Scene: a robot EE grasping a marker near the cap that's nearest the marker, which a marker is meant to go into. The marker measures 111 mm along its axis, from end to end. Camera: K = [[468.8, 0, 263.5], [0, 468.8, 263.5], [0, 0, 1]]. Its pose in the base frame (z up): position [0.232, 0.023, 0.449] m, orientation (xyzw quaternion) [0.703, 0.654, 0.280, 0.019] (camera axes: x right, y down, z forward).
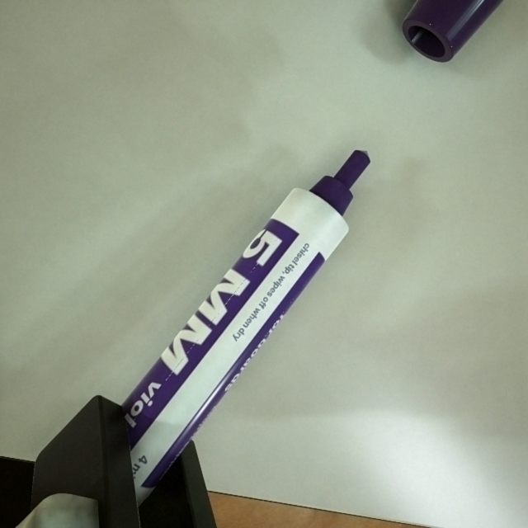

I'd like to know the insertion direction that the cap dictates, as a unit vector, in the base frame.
[-0.77, 0.64, 0.01]
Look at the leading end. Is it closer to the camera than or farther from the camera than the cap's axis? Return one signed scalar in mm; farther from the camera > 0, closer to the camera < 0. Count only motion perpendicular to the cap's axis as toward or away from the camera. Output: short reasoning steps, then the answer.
Leading end at [366, 150], cap at [426, 41]
Gap along the axis ≈ 31.4 mm
Pushed straight in, it lands at [448, 44]
Its miss has a component of 11.2 px closer to the camera
Scale that way ≈ 1.96 px/mm
Offset = 11.2 / 1.96 = 5.7 mm
Answer: -5.7
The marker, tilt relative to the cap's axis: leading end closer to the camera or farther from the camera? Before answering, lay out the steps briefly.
If it were straight, the marker would be seen about 78° from end-on
It's seen about 66° from end-on
Its tail end leans 78 - 66 = 12° closer to the camera, so its leading end points farther from the camera
Answer: Farther
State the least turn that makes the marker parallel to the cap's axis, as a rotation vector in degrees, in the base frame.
[7, 8, 7]
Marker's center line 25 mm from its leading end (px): [306, 228]
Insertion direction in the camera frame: [0.60, -0.79, -0.11]
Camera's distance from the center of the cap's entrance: 13.8 cm
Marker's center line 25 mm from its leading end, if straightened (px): [305, 230]
